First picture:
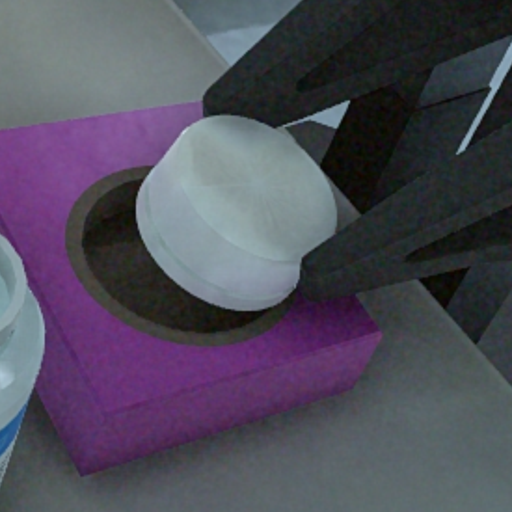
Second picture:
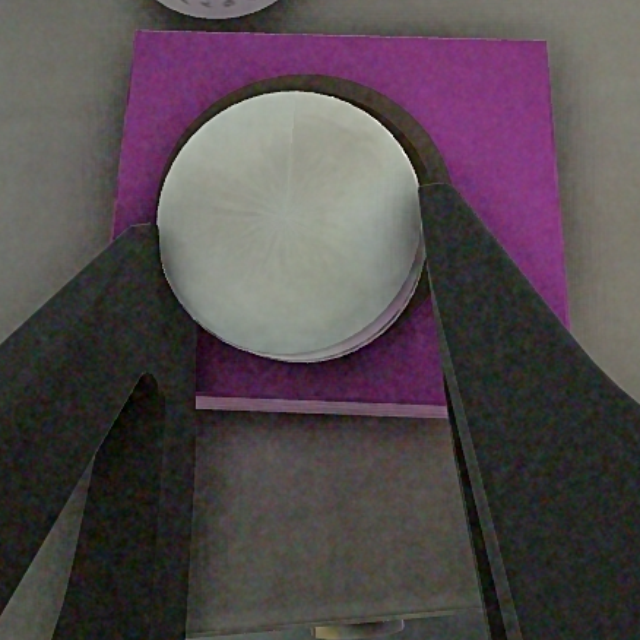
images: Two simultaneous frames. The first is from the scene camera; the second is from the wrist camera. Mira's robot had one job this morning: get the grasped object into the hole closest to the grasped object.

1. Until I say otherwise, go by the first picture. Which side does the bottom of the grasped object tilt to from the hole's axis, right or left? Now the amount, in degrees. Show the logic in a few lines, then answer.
Bottom at (220, 232)
10 mm back along its center line: (253, 193)
If it were straight, that would be at (240, 186)
The difference has a component of 14.2 px right
At about 6.92 px/mm, that's 14.2 / 6.92 = 2.1 mm
Its back end leans asin(2.1 / 10) = 12° that way, so its bottom points left
Answer: 12 degrees left

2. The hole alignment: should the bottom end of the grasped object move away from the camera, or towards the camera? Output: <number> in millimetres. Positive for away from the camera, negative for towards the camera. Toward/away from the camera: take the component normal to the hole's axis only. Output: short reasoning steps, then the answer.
The first picture: bottom at (220, 232), hole at (185, 251)
The second picture: bottom at (302, 238), hole at (305, 205)
Let g be the gap along the axis, d the offset away from the first picture's camera, and s the offset to the right in the first picture
s ≈ 3.8 mm
In the first picture it looks 4.4 mm out along the axis: 0.71 g + 0.71 d - 0.01 s = 4.4
In the second picture it looks -3.7 mm out along the axis: 0.35 g - 0.65 d - 0.67 s = -3.7
Solving: g = 2.9 mm, d = 3.3 mm
Answer: -3.3

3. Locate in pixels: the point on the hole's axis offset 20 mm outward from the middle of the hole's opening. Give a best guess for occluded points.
(223, 156)

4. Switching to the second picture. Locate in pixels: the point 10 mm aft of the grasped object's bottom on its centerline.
(288, 221)

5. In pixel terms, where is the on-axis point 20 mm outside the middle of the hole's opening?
(307, 131)

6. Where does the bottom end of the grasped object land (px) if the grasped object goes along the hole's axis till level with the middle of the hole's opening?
(302, 246)

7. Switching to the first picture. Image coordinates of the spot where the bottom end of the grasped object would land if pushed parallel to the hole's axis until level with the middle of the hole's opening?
(215, 245)

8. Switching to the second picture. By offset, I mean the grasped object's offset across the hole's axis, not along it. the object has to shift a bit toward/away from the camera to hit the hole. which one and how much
away, 5.1 mm
